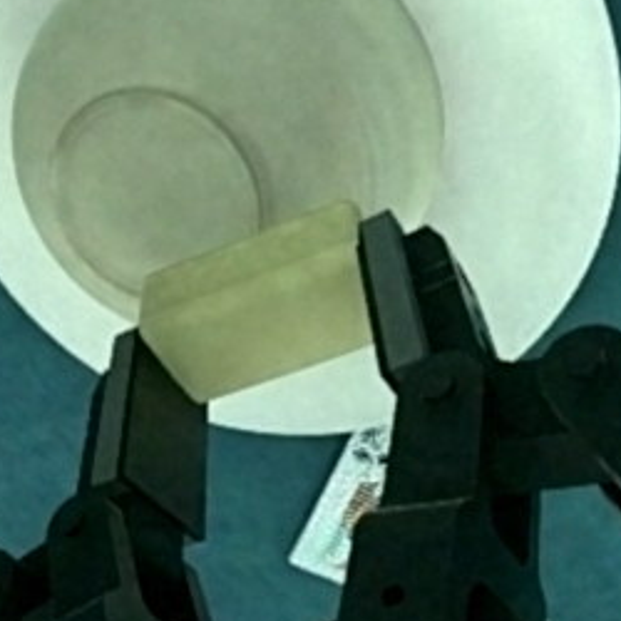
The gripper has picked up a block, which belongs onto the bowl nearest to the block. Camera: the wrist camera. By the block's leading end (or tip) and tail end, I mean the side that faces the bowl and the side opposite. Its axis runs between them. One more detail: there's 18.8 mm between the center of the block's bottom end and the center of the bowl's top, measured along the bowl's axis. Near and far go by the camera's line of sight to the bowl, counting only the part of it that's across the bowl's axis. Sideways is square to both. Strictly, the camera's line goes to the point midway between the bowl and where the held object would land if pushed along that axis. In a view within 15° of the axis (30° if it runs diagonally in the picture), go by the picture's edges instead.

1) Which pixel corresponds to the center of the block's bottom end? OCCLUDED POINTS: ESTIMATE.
x=267, y=277

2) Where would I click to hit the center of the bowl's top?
x=150, y=202

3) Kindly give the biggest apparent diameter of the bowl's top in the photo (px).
232

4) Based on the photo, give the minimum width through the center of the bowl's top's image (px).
191

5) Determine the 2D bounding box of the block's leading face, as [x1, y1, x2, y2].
[135, 190, 395, 350]

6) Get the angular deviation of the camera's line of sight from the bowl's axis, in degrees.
34

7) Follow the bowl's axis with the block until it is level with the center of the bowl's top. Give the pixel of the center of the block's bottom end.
x=292, y=234

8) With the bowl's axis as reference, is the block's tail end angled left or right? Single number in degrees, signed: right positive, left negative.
24

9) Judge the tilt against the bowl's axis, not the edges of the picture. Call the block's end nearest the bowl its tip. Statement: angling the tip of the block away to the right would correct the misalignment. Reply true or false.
true

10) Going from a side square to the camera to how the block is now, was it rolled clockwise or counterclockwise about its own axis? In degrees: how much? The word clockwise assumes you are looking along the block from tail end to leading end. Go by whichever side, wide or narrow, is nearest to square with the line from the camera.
21 degrees counterclockwise

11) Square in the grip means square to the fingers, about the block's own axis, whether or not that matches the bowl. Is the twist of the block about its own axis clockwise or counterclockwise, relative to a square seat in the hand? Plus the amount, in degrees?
6 degrees clockwise
